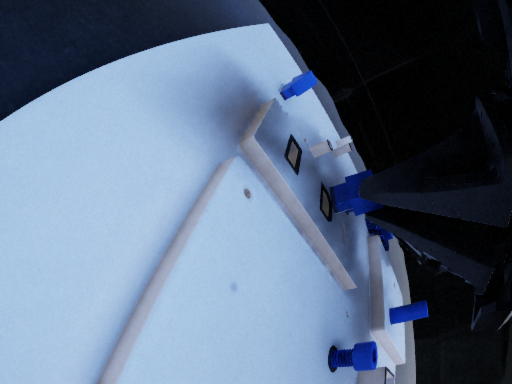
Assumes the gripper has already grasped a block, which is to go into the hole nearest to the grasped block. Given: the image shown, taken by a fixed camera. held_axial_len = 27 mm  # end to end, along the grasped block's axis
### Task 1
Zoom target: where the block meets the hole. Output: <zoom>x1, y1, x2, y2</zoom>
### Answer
<zoom>280, 170, 380, 270</zoom>
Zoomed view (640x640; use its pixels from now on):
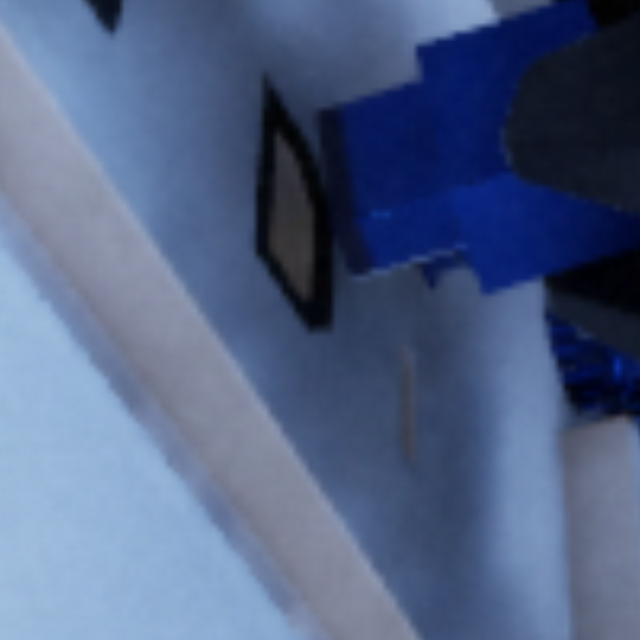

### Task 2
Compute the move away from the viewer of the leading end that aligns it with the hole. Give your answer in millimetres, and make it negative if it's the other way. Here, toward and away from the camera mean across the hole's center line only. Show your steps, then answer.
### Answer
Leading end at [336, 200], hole at [297, 215]
Gap along the axis ≈ 3.9 mm
Pushed straight in, it lands at [296, 214]
Its miss has a component of 0.8 px toward the viewer
Scale that way ≈ 3.33 px/mm
Offset = 0.8 / 3.33 = 0.2 mm
=> +0.2

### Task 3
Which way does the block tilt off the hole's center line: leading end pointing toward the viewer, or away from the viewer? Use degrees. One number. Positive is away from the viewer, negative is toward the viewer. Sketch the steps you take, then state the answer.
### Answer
If it were straight, the block would be seen about 74° from end-on
It's seen about 83° from end-on
Its tail end leans 83 - 74 = 9° away from the viewer, so its leading end points toward the viewer
=> -9
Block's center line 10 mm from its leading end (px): [443, 168]
